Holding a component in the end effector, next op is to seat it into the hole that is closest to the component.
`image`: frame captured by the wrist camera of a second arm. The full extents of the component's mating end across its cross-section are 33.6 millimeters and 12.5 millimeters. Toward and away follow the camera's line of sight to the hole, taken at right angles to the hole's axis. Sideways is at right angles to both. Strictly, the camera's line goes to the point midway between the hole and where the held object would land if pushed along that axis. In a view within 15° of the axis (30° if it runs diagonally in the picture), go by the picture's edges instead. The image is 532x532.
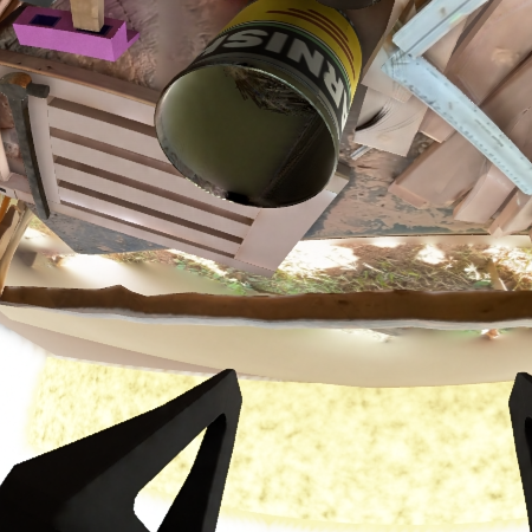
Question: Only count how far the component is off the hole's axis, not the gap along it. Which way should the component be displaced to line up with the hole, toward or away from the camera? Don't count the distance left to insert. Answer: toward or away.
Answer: toward

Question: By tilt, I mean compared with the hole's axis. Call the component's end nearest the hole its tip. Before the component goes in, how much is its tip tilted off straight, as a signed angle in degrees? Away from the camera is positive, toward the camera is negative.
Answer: +12°

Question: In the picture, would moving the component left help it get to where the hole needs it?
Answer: No

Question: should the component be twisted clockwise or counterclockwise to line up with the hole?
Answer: clockwise

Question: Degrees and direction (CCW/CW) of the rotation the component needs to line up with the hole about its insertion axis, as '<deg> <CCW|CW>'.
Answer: 6 CW
